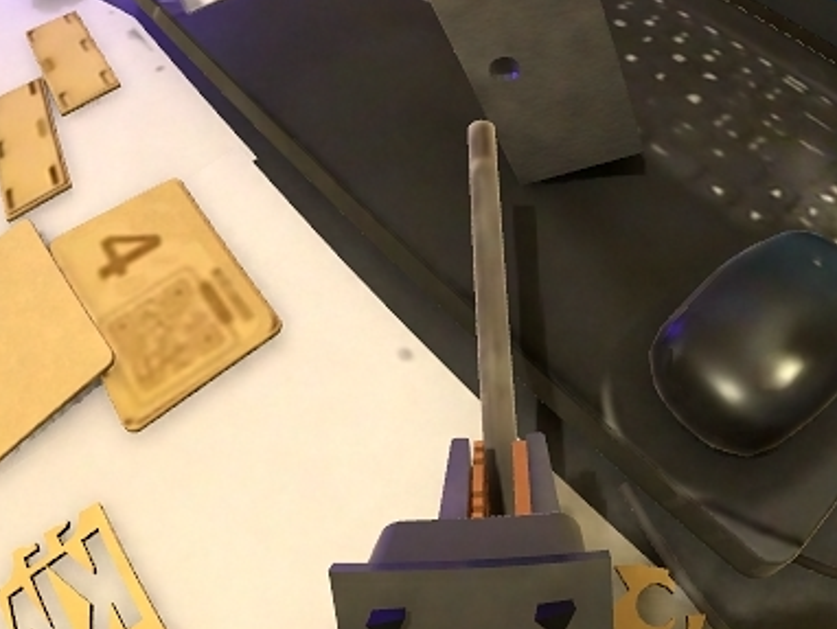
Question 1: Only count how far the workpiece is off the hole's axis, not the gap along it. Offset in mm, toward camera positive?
2.7 mm

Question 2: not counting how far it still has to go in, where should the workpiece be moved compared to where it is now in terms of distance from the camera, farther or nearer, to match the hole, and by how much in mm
farther, 2.7 mm

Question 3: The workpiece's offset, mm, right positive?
-8.8 mm

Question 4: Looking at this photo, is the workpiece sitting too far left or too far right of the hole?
It's sitting too far left.

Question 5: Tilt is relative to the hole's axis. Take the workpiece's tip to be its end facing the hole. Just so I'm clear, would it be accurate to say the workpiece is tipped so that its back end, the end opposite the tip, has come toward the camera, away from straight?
No
